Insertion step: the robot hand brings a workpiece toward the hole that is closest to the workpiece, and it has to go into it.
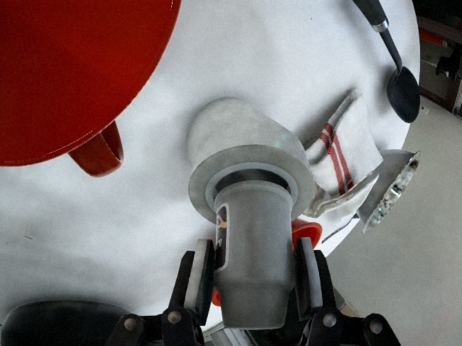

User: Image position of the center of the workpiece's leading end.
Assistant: (253, 203)
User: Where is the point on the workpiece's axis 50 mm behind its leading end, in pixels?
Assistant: (255, 287)
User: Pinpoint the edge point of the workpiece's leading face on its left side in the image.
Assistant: (215, 204)
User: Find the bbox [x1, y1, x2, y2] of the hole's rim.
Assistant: [212, 168, 290, 220]
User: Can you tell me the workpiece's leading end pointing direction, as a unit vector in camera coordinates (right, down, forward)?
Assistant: [0.04, -0.73, 0.68]
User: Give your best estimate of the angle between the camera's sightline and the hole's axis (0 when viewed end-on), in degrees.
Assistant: 49°
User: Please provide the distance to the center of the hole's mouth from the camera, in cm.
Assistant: 13.2 cm
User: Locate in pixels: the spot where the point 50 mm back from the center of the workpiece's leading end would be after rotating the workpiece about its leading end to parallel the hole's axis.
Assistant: (255, 285)
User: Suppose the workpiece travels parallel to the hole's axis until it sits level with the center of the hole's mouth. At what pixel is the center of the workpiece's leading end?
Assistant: (253, 200)
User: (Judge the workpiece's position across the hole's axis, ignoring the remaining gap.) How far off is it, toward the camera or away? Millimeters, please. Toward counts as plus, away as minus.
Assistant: -2.6 mm
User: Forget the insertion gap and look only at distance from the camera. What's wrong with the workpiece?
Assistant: Too far from the camera.
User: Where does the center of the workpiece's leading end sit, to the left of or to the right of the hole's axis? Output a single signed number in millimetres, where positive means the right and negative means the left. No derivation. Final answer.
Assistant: 0.8
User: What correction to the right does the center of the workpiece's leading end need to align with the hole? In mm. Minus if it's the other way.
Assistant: -0.8
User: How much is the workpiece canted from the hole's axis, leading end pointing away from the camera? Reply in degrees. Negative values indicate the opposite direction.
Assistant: -5
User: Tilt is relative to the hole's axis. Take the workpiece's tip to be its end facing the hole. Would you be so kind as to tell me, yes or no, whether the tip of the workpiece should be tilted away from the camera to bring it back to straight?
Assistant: Yes
